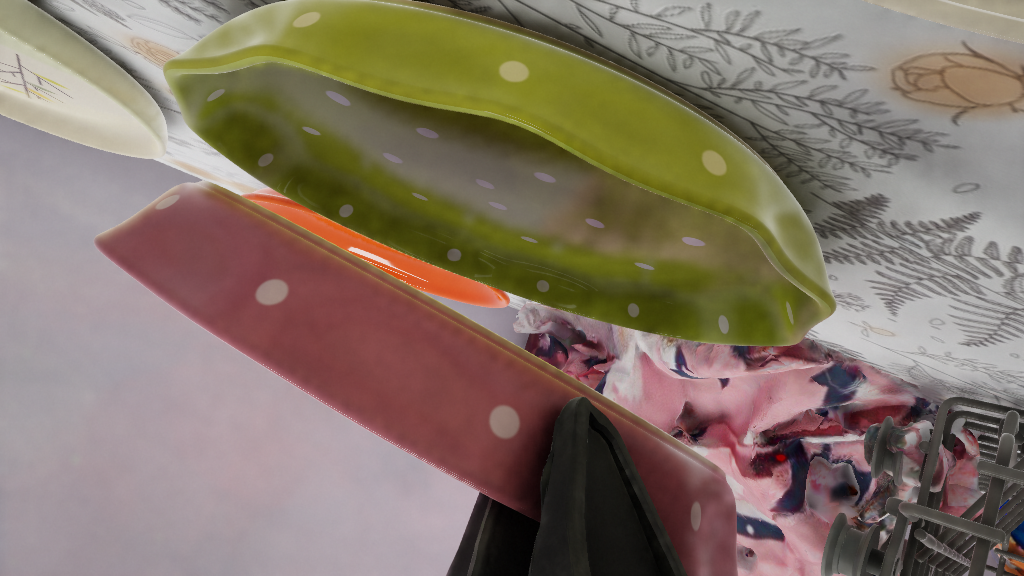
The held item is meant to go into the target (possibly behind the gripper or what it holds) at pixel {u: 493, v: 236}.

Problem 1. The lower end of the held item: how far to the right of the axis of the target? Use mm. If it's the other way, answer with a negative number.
+1.9
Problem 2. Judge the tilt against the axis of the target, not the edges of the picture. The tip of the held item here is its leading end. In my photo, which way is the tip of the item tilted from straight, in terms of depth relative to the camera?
Toward the camera
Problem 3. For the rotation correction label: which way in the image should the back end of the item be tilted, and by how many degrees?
Right, 9.4°
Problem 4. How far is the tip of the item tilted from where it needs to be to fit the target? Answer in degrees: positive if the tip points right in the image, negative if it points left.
+9.4°
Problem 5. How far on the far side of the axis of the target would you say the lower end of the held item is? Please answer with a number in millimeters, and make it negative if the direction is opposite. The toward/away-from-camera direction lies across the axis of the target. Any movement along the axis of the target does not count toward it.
+1.0
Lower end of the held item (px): (465, 329)
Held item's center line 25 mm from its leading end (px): (425, 401)
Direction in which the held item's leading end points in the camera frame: [0.48, -0.87, 0.11]
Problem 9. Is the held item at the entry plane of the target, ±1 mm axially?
No
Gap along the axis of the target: 30.0 mm
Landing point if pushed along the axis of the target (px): (498, 238)
